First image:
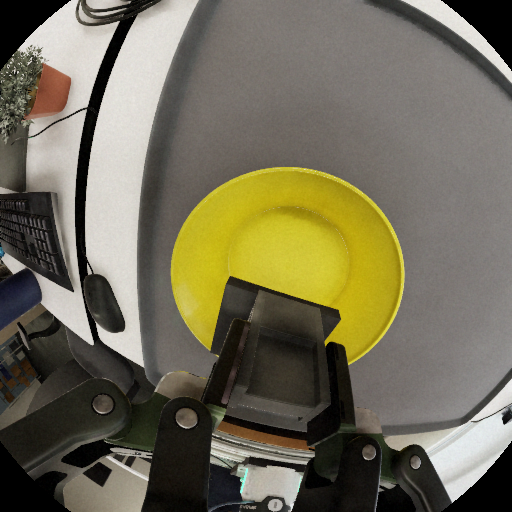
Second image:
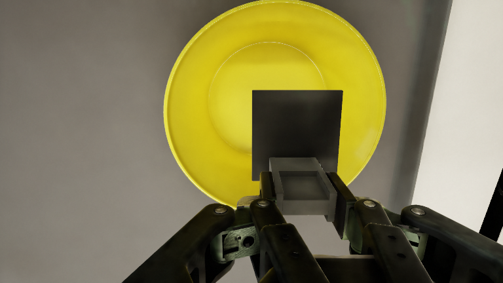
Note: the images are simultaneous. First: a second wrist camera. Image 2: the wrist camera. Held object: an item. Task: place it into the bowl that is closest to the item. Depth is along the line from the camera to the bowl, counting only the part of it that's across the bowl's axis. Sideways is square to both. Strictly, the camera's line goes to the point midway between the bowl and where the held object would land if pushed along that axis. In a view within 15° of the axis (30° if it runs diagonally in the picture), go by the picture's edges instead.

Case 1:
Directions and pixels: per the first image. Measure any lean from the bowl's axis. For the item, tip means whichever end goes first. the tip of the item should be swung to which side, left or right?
right
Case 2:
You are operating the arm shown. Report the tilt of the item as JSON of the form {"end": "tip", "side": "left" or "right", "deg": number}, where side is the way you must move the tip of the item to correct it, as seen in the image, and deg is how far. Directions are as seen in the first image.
{"end": "tip", "side": "right", "deg": 2}
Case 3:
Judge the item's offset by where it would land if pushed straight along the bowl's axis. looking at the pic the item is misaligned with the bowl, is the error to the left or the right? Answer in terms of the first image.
to the left
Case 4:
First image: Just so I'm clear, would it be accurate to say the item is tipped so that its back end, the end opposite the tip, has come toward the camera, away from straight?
No
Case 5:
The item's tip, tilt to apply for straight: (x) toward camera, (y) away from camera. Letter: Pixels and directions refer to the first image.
y
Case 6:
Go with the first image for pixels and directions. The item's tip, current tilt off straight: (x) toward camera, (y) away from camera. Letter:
x
